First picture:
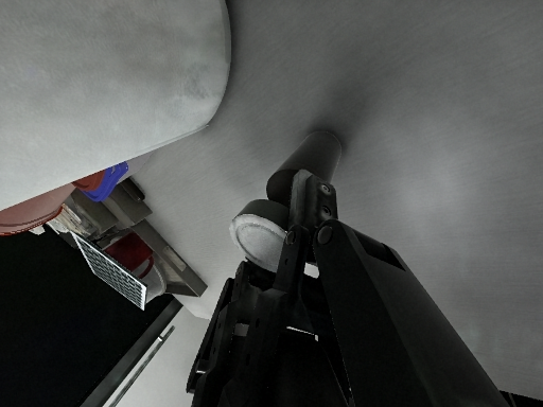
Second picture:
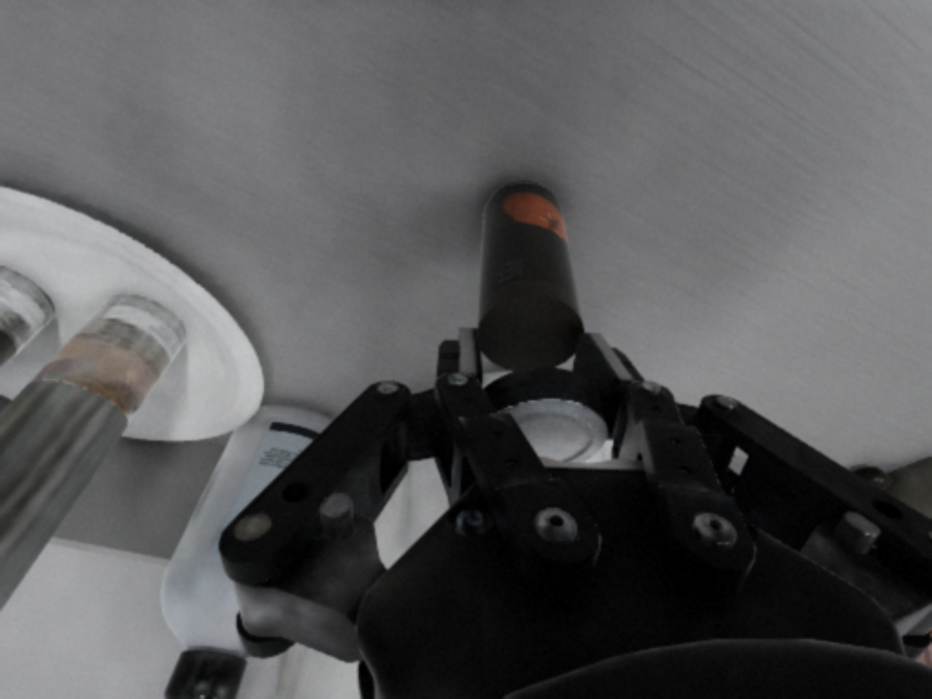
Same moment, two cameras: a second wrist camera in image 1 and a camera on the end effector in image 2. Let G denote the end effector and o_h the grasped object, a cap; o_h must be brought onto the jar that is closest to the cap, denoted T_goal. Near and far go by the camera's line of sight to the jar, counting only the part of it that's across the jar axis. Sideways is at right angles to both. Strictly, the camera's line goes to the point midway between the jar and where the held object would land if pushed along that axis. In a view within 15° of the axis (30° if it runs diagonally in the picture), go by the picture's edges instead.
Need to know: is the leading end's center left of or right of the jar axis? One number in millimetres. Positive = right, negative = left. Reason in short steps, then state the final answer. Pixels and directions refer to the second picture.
Leading end at [535, 407], jar at [529, 337]
Gap along the axis ≈ 33.5 mm
Pushed straight on, it lands at [530, 336]
Its miss has a component of 1.3 px right
Scale that way ≈ 2.68 px/mm
Offset = 1.3 / 2.68 = 0.5 mm
Answer: 0.5
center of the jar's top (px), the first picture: [293, 196]
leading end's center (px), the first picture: [274, 229]
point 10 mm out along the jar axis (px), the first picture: [288, 204]
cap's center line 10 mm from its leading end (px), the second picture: [539, 434]
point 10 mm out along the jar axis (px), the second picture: [530, 356]
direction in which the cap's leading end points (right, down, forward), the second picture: [-0.02, -0.73, 0.68]
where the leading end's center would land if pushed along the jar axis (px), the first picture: [293, 197]
